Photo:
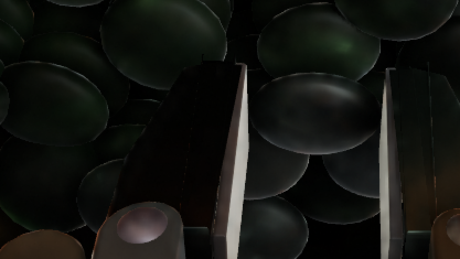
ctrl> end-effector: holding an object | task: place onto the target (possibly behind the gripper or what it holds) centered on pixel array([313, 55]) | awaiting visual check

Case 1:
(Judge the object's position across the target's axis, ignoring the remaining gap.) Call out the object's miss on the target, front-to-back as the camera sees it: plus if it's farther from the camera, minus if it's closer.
+2.0 mm

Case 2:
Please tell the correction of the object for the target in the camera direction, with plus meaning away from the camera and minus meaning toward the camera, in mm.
-2.0 mm

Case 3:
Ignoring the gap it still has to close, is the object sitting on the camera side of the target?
No

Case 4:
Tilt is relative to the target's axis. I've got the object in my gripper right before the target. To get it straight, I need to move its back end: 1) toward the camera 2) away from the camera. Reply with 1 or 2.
1

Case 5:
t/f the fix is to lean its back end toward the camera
true
